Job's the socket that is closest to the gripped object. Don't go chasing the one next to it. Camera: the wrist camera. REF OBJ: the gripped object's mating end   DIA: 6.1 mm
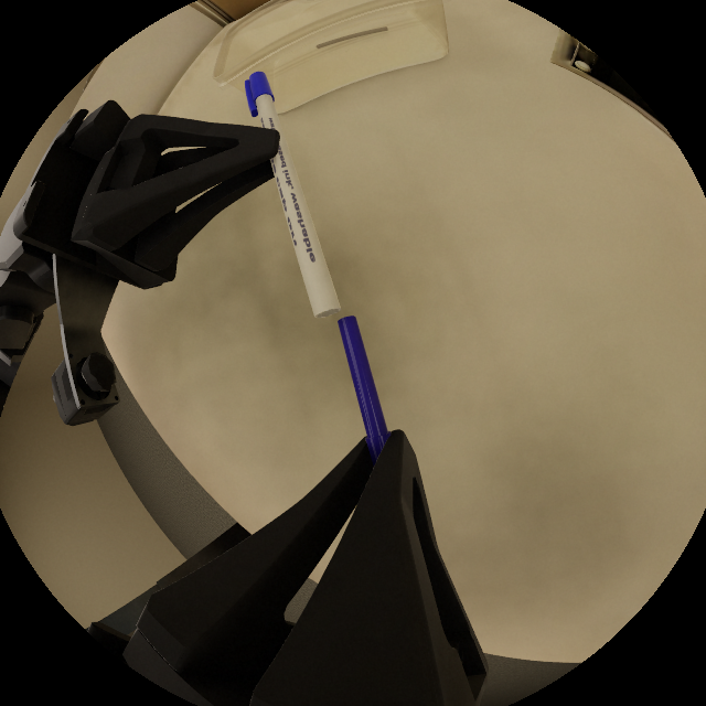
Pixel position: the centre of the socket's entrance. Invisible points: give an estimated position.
(327, 313)
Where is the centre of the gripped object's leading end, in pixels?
(346, 319)
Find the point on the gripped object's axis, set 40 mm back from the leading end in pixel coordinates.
(380, 446)
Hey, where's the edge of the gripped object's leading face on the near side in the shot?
(346, 316)
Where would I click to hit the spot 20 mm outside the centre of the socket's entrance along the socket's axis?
(348, 377)
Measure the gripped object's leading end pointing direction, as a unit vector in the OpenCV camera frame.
[-0.25, -0.95, 0.19]
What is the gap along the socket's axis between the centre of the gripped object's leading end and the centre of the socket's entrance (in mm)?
2.8 mm
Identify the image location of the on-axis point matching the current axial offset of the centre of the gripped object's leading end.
(330, 321)
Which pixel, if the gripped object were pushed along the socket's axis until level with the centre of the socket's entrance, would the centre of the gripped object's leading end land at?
(344, 311)
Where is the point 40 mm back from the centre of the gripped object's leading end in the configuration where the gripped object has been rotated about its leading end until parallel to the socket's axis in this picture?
(385, 439)
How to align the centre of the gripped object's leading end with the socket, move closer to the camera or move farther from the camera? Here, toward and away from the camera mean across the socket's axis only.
Closer
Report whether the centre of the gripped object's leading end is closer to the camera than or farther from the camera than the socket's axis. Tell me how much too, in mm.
Farther, 4.8 mm
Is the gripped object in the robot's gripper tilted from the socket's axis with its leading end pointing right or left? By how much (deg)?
Right, 3°
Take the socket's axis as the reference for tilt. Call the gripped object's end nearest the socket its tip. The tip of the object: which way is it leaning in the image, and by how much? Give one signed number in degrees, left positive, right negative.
-3°
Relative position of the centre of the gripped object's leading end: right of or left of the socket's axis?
Right
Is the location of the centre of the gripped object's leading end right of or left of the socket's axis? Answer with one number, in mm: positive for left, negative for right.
-4.8
